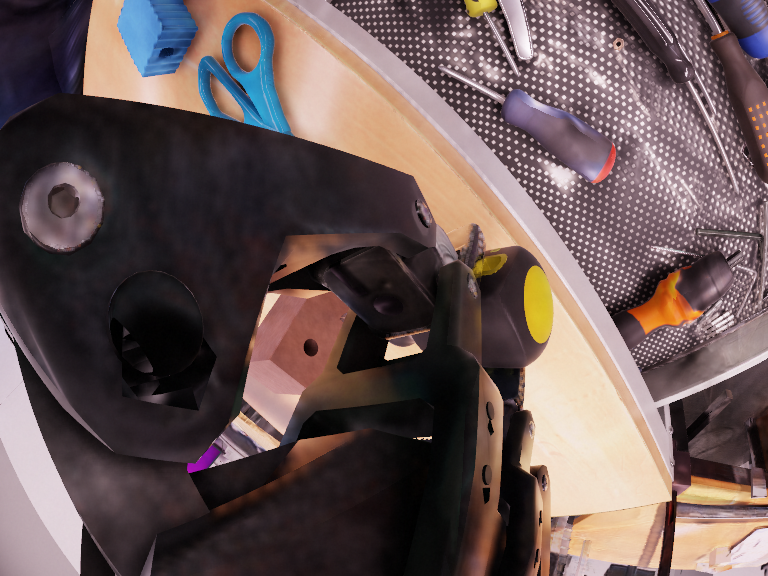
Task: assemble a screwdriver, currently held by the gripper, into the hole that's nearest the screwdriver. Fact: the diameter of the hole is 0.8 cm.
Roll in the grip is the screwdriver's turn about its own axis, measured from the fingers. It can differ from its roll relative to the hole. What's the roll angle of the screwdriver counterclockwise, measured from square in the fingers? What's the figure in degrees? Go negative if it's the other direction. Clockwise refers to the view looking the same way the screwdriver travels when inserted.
12
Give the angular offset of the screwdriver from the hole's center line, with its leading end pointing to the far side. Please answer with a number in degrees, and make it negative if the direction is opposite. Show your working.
If it were straight, the screwdriver would be seen about 42° from end-on
It's seen about 34° from end-on
Its back end leans 42 - 34 = 8° to the near side, so its leading end points to the far side
Answer: 8
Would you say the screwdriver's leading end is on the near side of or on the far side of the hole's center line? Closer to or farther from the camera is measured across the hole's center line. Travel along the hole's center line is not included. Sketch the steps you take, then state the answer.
Leading end at [341, 318], hole at [311, 347]
Gap along the axis ≈ 2.7 mm
Pushed straight in, it lands at [338, 319]
Its miss has a component of 32.5 px to the far side
Scale that way ≈ 1.7 px/mm
Offset = 32.5 / 1.7 = 19.1 mm
Answer: Far side
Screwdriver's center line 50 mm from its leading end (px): [419, 313]
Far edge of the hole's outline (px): [318, 346]
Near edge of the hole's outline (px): [303, 349]
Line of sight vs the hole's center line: 35 degrees
